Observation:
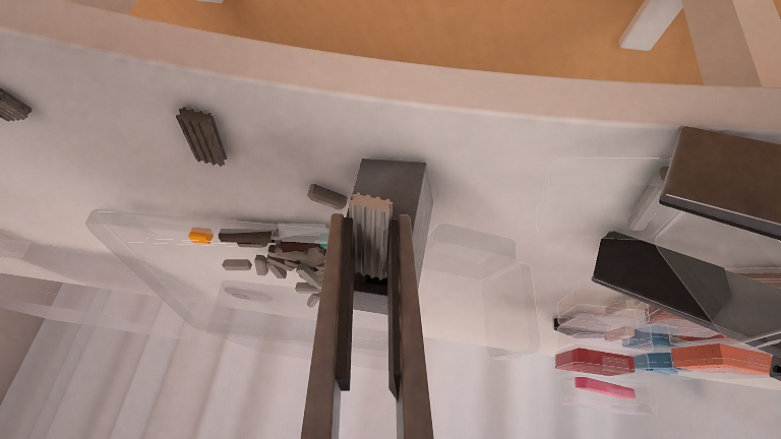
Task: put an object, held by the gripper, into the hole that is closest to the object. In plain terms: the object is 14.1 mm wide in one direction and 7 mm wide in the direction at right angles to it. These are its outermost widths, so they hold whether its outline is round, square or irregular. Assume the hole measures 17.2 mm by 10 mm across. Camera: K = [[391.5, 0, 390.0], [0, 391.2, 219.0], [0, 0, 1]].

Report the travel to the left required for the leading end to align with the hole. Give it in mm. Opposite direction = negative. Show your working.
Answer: Leading end at [369, 270], hole at [372, 271]
Gap along the axis ≈ 3.3 mm
Pushed straight in, it lands at [371, 272]
Its miss has a component of 0.4 px to the left
Scale that way ≈ 2.41 px/mm
Offset = 0.4 / 2.41 = 0.2 mm
So: -0.2
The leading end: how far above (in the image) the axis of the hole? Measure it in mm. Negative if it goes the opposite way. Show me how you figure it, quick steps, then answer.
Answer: Leading end at [369, 270], hole at [372, 271]
Gap along the axis ≈ 3.3 mm
Pushed straight in, it lands at [371, 272]
Its miss has a component of 1.1 px toward the bottom of the picture
Scale that way ≈ 2.35 px/mm
Offset = 1.1 / 2.35 = 0.5 mm
So: -0.5
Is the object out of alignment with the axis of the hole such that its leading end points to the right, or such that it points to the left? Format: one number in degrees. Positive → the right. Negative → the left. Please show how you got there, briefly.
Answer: Leading end at [369, 270]
30 mm back along its center line: [370, 215]
If it were straight, that would be at [349, 240]
The difference has a component of 18.6 px to the right
At about 2.88 px/mm, that's 18.6 / 2.88 = 6.5 mm
Its rear end leans asin(6.5 / 30) = 13° that way, so its leading end points to the left
So: -13
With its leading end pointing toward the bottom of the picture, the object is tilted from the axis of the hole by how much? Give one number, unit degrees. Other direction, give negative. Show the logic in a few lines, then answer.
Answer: Leading end at [369, 270]
30 mm back along its center line: [370, 215]
If it were straight, that would be at [349, 240]
The difference has a component of 27.0 px toward the top of the picture
At about 2.67 px/mm, that's 27.0 / 2.67 = 10.1 mm
Its rear end leans asin(10.1 / 30) = 20° that way, so its leading end points toward the bottom of the picture
So: 20
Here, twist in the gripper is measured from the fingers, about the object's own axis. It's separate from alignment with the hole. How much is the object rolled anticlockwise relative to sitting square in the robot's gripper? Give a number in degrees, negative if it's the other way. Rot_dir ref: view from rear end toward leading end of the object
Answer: -17
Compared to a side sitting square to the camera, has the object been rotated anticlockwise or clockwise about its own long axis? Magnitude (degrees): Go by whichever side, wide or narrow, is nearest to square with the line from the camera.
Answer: 17° clockwise
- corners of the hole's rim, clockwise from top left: [355, 257], [394, 262], [390, 286], [349, 280]
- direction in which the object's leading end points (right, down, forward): [-0.04, 0.72, 0.69]
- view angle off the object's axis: 39°
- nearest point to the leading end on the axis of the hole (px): [370, 269]
